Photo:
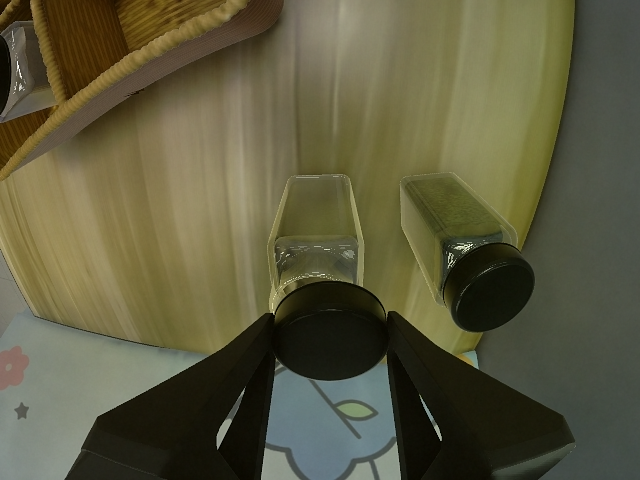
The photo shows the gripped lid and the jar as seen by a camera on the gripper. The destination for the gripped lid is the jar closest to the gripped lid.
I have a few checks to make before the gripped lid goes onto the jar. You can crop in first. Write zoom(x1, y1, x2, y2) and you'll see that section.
zoom(220, 240, 420, 440)
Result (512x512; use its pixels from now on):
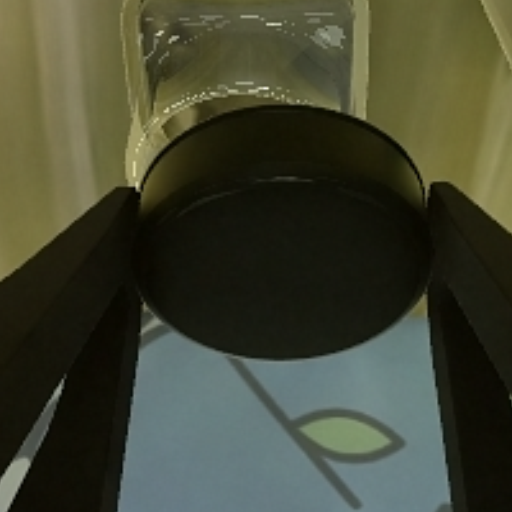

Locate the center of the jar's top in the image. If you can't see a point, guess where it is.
[244, 178]

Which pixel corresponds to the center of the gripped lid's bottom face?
[281, 215]

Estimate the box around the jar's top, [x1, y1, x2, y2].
[124, 80, 367, 256]

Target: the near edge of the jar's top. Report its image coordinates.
[243, 80]

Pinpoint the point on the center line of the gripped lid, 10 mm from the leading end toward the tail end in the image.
[282, 265]

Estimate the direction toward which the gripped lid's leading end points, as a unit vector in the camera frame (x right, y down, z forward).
[0.01, -0.50, 0.87]

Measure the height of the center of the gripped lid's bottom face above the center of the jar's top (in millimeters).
6.1 mm

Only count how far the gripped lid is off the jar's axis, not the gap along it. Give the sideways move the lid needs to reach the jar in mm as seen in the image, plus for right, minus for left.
-5.7 mm

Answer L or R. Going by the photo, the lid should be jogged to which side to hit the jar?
L

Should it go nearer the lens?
Yes

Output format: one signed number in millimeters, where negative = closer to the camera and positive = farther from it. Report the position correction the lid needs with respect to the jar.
-2.0
